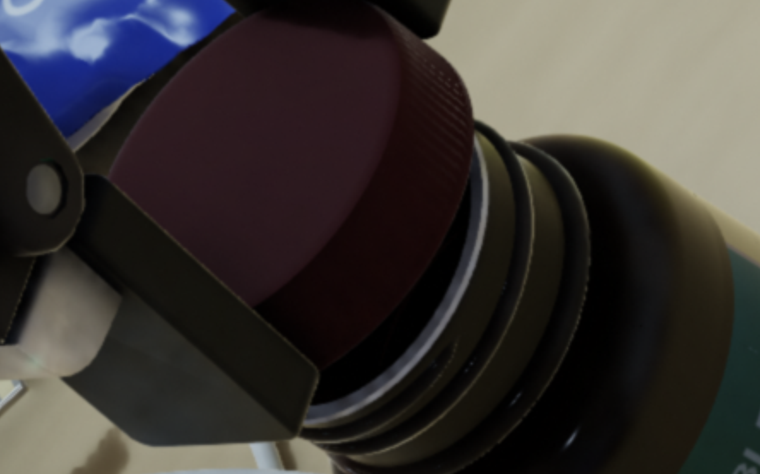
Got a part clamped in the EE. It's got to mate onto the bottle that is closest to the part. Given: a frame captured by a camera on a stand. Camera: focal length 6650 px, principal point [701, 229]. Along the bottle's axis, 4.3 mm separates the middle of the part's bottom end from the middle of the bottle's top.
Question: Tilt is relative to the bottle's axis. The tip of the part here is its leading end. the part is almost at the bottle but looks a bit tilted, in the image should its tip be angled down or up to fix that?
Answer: its tip should be angled up.

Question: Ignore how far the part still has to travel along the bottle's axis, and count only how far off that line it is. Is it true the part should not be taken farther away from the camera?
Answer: Yes

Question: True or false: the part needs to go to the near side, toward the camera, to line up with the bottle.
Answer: True
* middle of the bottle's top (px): [352, 257]
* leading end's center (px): [312, 220]
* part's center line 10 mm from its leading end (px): [246, 166]
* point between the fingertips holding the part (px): [310, 220]
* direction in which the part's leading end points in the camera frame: [0.60, 0.52, 0.60]
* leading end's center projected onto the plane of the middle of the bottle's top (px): [342, 238]
